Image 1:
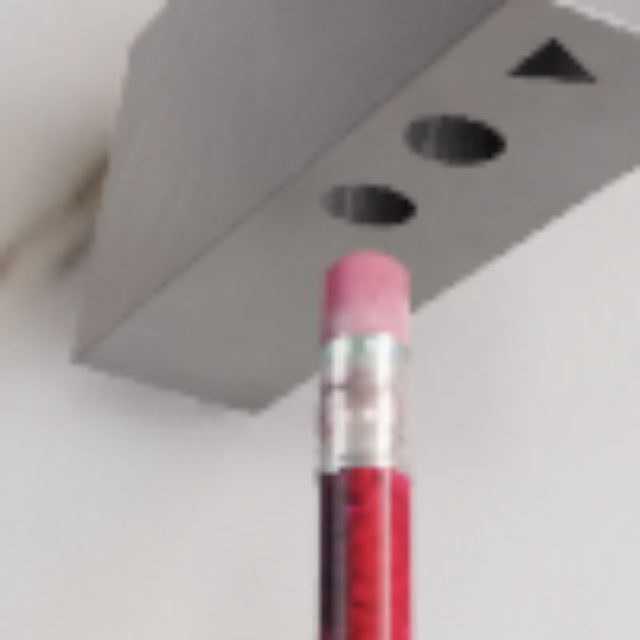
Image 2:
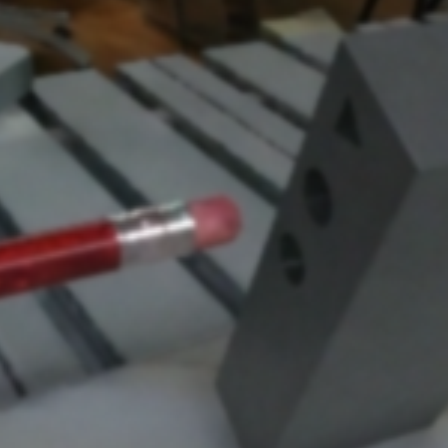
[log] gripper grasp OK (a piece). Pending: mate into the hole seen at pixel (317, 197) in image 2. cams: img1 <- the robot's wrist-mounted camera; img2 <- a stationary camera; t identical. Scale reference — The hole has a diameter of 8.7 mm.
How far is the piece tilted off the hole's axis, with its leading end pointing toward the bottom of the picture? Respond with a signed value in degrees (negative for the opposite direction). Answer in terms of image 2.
-1
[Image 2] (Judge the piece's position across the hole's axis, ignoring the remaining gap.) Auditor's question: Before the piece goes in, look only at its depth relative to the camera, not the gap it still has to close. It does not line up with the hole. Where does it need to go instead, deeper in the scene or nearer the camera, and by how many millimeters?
Nearer the camera, 7.4 mm
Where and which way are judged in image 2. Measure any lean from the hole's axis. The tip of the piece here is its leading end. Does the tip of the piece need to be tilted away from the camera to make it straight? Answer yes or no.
no
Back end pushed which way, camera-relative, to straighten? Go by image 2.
Away from the camera.
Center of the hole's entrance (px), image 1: [453, 140]
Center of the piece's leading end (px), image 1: [365, 267]
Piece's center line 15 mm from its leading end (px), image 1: [365, 433]
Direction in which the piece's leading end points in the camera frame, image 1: [-0.01, -0.86, 0.50]
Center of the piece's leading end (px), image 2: [231, 217]
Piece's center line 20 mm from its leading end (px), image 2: [105, 245]
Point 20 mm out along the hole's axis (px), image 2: [188, 224]
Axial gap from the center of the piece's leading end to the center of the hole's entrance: 10.8 mm
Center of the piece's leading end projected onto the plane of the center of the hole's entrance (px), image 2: [296, 203]
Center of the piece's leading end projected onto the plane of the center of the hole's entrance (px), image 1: [379, 154]
